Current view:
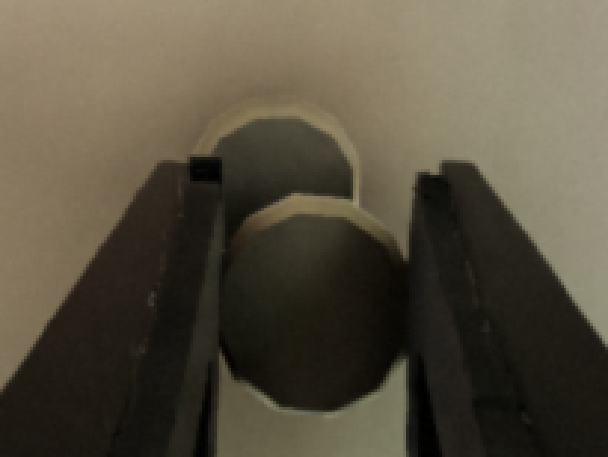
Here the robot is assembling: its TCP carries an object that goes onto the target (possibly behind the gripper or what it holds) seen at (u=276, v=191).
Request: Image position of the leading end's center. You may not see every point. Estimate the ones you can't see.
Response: [313, 293]
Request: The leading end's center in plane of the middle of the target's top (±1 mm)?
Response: No
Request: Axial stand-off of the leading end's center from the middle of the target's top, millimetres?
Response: 14 mm
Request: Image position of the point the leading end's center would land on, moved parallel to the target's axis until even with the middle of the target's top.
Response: [294, 209]
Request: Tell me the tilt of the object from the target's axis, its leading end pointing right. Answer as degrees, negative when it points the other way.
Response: 3
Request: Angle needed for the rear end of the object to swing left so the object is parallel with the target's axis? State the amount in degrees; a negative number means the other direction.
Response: -3
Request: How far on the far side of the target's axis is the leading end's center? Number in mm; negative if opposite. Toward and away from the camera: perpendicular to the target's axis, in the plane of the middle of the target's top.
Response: 2
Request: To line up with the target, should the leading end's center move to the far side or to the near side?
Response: Near side
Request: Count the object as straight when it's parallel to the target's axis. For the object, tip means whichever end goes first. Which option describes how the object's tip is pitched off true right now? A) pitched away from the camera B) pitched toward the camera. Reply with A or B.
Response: A
